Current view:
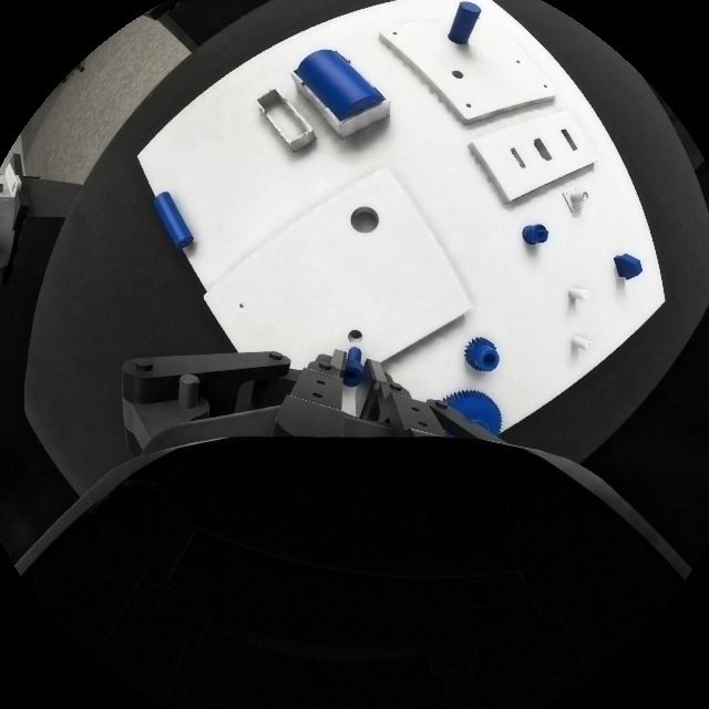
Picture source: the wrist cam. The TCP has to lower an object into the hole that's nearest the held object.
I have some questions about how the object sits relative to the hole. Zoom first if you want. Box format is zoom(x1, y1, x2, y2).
zoom(280, 280, 400, 400)
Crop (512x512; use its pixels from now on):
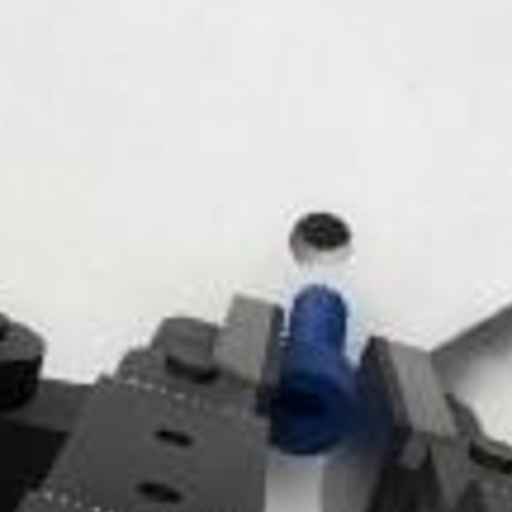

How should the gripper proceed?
Tilt the object's back end 10° toward the top of the picture, pivoting on its leading end. Shift the object 7.7 mm toward the top of the picture. Then guide it straight in.

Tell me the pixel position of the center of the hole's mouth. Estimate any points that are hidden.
x=320, y=243

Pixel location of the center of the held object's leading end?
x=320, y=310

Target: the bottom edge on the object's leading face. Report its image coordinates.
x=320, y=335

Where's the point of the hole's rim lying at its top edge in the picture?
x=320, y=212

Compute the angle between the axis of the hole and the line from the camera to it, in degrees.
14°

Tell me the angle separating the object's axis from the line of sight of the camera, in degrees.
27°

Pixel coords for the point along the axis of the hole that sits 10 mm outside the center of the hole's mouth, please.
x=316, y=259

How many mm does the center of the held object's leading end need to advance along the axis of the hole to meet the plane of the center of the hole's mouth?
Hard to tell from nearly end-on: about 5 to 23 mm. A side view would settle it.
